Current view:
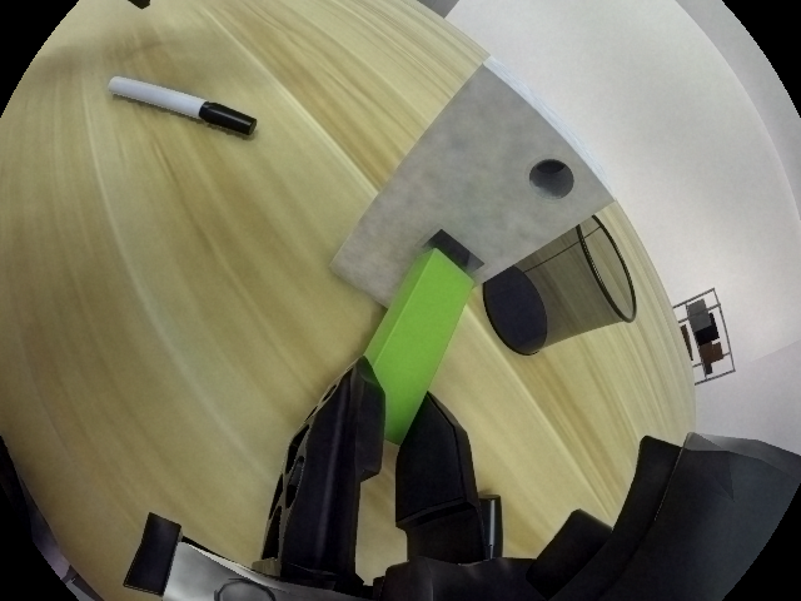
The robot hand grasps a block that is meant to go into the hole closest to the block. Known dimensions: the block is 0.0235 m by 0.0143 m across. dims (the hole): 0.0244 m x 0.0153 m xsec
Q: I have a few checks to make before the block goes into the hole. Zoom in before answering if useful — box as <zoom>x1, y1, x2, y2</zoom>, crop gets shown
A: <zoom>300, 140, 570, 410</zoom>
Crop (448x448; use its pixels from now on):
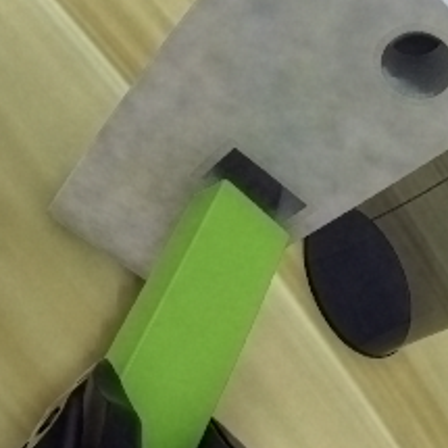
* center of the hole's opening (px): (253, 191)
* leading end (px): (242, 214)
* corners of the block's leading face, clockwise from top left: (194, 193), (226, 177), (291, 235), (256, 246)
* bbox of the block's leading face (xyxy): [194, 177, 291, 246]
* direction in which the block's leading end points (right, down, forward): [0.43, -0.81, 0.40]
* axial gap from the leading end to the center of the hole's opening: 4.5 mm
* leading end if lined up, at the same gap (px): (249, 203)
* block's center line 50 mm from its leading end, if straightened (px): (179, 386)
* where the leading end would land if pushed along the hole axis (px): (246, 202)
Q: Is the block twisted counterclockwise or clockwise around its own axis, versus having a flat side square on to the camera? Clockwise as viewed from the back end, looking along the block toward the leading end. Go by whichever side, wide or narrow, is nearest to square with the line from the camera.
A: clockwise
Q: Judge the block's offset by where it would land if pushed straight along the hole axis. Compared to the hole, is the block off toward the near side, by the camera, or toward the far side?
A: Toward the far side, 4.7 mm.
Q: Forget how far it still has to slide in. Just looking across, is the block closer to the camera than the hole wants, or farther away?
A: farther away
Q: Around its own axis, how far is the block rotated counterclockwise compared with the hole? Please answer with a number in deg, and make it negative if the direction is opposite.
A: -6
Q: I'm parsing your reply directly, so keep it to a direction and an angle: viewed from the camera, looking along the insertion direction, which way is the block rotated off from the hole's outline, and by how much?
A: clockwise 6°
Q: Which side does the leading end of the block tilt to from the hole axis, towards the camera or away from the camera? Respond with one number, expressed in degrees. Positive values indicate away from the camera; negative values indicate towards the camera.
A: -9
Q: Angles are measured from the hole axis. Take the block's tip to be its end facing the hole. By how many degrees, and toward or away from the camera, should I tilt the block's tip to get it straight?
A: 9 degrees, away from the camera.
